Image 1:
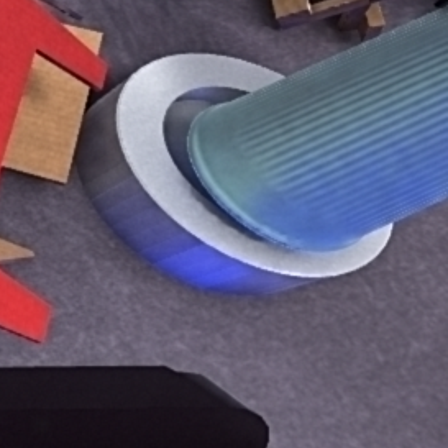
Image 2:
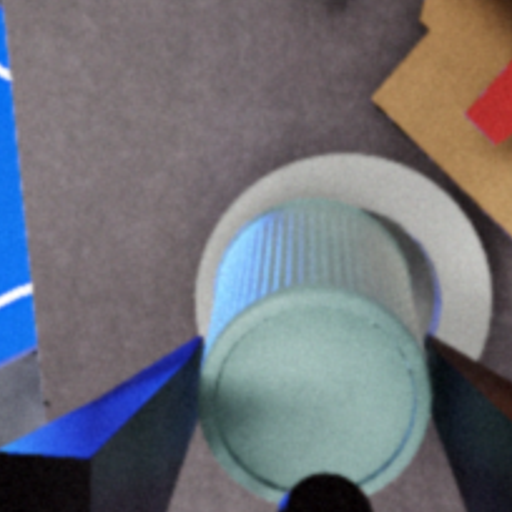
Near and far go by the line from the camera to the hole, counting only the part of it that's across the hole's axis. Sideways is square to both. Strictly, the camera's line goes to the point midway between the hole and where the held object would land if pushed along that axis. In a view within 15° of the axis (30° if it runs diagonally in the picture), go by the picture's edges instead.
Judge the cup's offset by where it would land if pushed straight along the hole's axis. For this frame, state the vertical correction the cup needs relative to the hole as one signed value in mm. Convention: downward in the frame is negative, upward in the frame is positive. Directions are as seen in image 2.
-4.9 mm

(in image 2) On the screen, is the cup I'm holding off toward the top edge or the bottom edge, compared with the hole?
top

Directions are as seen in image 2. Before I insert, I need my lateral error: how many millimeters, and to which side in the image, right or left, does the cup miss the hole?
14.0 mm, left

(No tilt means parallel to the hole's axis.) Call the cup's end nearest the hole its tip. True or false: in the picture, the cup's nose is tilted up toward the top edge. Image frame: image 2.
True
